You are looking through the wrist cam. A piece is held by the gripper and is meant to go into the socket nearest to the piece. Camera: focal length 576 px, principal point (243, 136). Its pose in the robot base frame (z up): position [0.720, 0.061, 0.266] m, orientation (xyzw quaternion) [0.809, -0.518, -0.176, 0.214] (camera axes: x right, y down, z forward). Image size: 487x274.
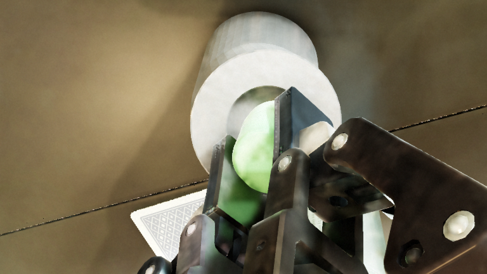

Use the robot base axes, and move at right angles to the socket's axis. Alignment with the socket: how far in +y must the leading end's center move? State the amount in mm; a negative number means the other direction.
2.9

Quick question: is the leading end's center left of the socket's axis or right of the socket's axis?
right

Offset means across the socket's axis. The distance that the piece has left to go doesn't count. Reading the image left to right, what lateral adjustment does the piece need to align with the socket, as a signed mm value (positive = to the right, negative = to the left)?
-3.2 mm

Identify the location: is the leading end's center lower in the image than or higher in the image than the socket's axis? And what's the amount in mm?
lower, 0.1 mm

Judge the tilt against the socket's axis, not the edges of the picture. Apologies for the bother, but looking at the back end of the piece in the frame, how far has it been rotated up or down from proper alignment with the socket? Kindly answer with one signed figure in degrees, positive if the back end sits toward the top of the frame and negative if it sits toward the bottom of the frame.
-15°

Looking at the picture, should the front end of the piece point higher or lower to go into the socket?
lower

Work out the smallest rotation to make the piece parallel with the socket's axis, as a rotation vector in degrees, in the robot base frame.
[8, 20, -3]

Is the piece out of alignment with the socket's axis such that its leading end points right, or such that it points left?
right

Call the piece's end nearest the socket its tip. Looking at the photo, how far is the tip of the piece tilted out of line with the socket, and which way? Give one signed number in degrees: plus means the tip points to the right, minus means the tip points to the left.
16°

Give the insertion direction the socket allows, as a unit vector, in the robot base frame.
[-0.35, 0.00, -0.94]
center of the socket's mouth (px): (266, 126)
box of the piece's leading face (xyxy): [244, 100, 313, 161]
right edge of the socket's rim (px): (307, 125)
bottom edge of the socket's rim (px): (266, 166)
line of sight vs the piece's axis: 29 deg
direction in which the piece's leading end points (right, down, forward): [0.20, -0.47, 0.86]
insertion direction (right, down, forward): [-0.08, -0.23, 0.97]

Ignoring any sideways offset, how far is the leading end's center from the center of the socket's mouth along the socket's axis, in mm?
Hard to tell from nearly end-on: probably 0 to 23 mm. A look from the side would help.
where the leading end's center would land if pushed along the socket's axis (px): (275, 126)
